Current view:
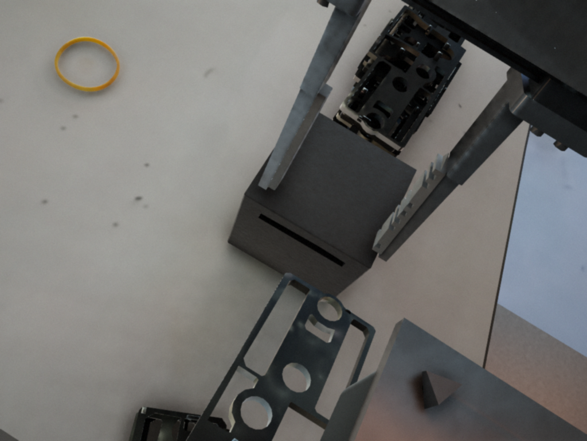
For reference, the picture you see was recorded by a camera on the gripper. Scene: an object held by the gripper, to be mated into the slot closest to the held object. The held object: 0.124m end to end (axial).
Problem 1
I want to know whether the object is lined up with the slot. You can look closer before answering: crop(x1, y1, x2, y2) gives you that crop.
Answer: crop(210, 81, 570, 441)
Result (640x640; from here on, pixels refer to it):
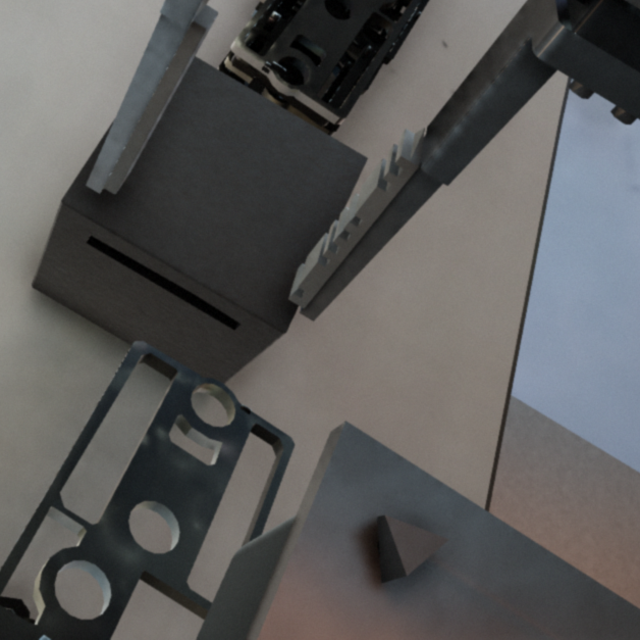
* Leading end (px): [216, 385]
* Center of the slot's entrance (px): [163, 282]
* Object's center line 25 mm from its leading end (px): [172, 477]
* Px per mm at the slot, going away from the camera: 1.9
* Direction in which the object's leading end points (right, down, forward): [0.38, -0.58, 0.72]
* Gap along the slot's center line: 20.4 mm
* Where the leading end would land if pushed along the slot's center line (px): [255, 306]
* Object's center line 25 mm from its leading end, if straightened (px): [162, 493]
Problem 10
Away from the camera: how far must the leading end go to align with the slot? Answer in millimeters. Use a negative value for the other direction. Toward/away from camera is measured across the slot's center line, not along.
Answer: 10.8
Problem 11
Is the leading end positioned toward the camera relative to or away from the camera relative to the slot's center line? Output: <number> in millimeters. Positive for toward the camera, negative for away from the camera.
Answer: 10.8
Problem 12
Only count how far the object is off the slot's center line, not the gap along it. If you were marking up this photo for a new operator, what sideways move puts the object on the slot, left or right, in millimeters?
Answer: Left, 20.5 mm
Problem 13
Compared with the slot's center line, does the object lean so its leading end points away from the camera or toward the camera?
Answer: Away
